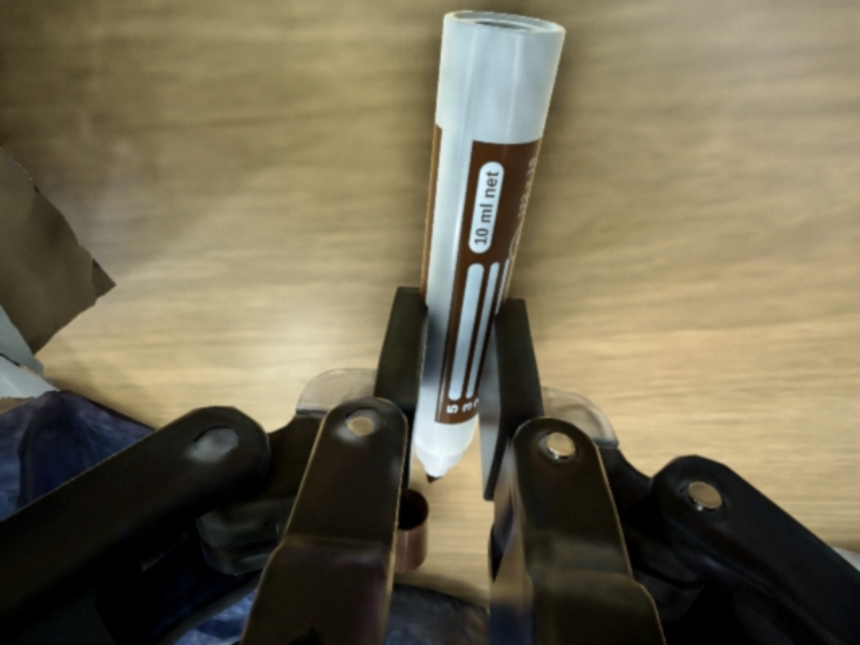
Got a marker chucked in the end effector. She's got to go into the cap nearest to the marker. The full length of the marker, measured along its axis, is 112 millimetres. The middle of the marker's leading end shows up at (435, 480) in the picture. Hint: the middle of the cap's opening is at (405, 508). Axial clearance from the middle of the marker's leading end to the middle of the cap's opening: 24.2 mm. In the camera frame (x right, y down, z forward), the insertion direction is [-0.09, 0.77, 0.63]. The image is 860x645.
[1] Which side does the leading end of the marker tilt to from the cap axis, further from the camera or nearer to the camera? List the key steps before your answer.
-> Leading end at (435, 480)
50 mm back along its center line: (456, 342)
If it were straight, that would be at (456, 347)
The difference has a component of 4.9 px further from the camera
At about 2.98 px/mm, that's 4.9 / 2.98 = 1.6 mm
Its back end leans asin(1.6 / 50) = 2° that way, so its leading end points nearer to the camera
Answer: Nearer
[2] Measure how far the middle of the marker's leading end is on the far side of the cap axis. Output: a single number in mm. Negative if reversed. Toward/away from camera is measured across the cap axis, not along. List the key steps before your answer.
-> Leading end at (435, 480), cap at (405, 508)
Gap along the axis ≈ 24.2 mm
Pushed straight in, it lands at (427, 526)
Its miss has a component of 14.1 px nearer to the camera
Scale that way ≈ 2.94 px/mm
Offset = 14.1 / 2.94 = 4.8 mm
Answer: -4.8
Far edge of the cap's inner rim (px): (408, 489)
